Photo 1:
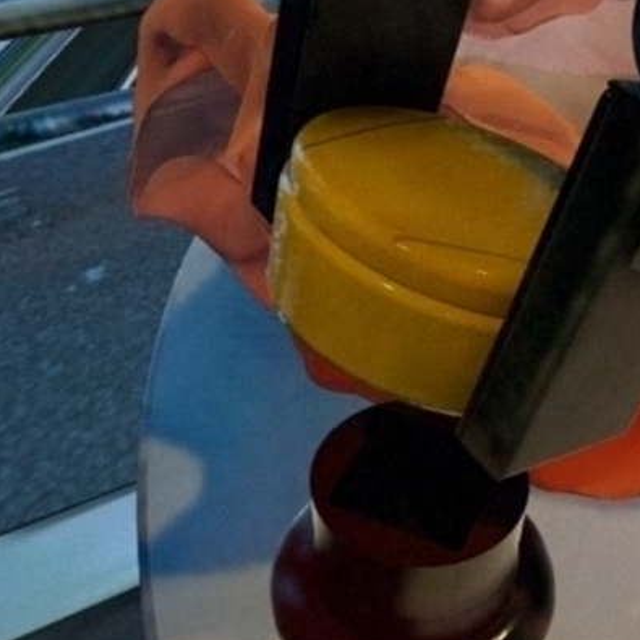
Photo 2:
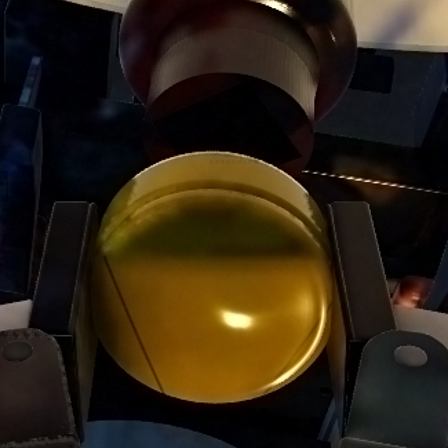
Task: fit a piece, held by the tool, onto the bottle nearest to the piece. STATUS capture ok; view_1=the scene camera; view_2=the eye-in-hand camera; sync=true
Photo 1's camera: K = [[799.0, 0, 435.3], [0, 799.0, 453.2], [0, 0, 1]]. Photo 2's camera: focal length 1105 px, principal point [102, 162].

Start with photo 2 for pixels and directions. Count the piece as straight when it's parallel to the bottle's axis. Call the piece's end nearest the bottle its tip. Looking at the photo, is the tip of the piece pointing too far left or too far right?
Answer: It's pointing too far left.
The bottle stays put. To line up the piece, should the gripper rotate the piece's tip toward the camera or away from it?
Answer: Rotate the tip 16° toward the camera.
